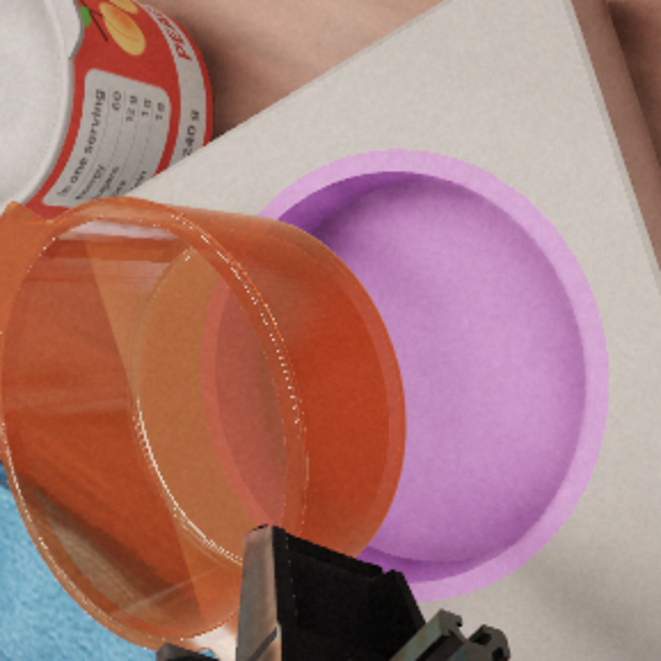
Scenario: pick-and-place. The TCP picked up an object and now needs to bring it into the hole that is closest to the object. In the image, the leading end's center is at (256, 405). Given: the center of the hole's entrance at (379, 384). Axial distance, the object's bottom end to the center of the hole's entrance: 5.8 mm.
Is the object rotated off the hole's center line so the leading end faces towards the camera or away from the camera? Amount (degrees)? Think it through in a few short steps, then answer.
If it were straight, the object would be seen about 35° from end-on
It's seen about 43° from end-on
Its tail end leans 43 - 35 = 8° away from the camera, so its leading end points towards the camera
Final answer: Towards, 8°
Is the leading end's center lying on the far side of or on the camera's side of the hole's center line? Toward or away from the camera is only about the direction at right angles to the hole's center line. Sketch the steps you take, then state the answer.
Leading end at (256, 405), hole at (379, 384)
Gap along the axis ≈ 5.8 mm
Pushed straight in, it lands at (270, 402)
Its miss has a component of 109.7 px away from the camera
Scale that way ≈ 3.9 px/mm
Offset = 109.7 / 3.9 = 28.1 mm
Final answer: Far side
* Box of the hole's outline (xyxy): [216, 172, 585, 582]
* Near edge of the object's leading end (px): (406, 377)
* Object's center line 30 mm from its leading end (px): (154, 427)
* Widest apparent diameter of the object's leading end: 365 px
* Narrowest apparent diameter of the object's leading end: 269 px
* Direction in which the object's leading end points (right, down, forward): [0.62, -0.18, 0.77]
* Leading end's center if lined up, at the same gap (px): (366, 386)
